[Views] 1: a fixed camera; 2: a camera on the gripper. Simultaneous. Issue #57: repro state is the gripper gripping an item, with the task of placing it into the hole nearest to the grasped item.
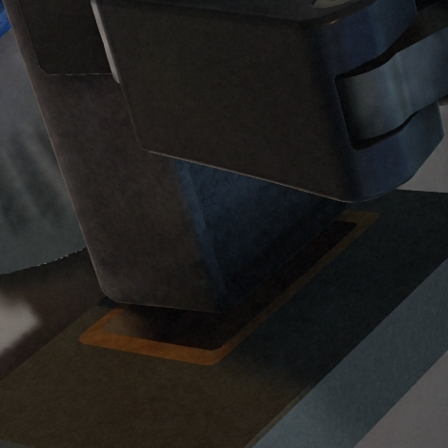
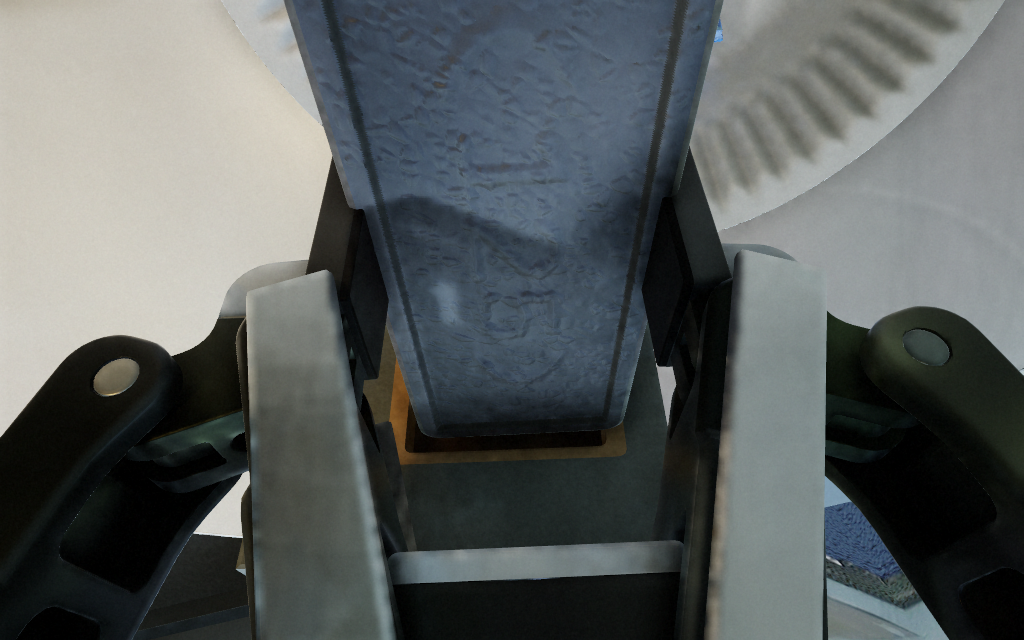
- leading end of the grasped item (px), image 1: (233, 257)
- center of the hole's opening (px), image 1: (230, 276)
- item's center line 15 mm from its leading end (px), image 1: (213, 194)
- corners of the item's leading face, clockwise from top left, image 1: (110, 307), (239, 203), (353, 208), (225, 319)
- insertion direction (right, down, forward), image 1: [0.30, 0.88, 0.38]
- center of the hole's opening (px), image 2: (504, 393)
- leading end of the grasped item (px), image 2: (519, 383)
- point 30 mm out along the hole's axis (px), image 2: (496, 328)
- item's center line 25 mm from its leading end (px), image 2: (517, 327)
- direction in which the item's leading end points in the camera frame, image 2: [0.03, 0.61, 0.79]
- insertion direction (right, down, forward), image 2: [0.05, 0.59, 0.81]
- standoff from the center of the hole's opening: 2.1 mm
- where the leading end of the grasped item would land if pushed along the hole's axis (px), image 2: (519, 387)
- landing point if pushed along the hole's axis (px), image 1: (235, 266)
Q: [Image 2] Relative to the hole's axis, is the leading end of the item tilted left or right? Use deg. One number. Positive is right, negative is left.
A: -1
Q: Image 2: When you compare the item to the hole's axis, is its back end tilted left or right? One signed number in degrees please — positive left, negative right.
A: -1
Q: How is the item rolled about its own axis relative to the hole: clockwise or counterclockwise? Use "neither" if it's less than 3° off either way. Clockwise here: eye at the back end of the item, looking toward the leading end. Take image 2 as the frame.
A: neither
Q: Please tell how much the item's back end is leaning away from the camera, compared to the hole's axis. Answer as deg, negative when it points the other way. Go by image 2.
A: 1
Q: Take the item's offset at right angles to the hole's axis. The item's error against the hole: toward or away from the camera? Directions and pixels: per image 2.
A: Away
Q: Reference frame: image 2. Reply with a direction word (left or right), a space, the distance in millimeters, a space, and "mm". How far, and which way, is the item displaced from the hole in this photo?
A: right 4.1 mm
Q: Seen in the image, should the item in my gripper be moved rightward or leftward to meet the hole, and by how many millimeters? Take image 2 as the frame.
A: Leftward, 4.1 mm
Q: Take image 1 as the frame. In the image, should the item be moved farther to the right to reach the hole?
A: No
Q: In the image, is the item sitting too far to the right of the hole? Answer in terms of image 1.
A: Yes
